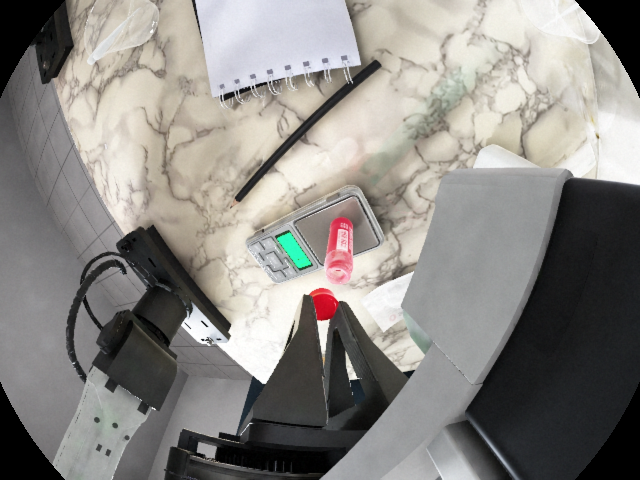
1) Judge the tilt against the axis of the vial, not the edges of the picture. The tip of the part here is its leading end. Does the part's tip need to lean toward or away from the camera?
It needs to lean toward the camera.
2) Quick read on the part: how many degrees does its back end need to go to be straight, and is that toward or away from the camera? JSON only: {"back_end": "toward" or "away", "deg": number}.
{"back_end": "away", "deg": 14}
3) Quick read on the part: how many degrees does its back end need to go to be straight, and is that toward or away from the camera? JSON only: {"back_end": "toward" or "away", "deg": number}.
{"back_end": "away", "deg": 14}
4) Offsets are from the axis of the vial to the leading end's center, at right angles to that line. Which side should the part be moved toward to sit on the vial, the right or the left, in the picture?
right
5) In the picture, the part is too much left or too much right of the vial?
Too much left
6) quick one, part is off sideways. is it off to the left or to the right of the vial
to the left
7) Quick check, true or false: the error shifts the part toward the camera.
False
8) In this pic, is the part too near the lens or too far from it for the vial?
Too far
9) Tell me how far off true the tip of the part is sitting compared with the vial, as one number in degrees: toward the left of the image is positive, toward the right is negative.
10°
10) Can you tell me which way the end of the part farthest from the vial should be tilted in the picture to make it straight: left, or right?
Left
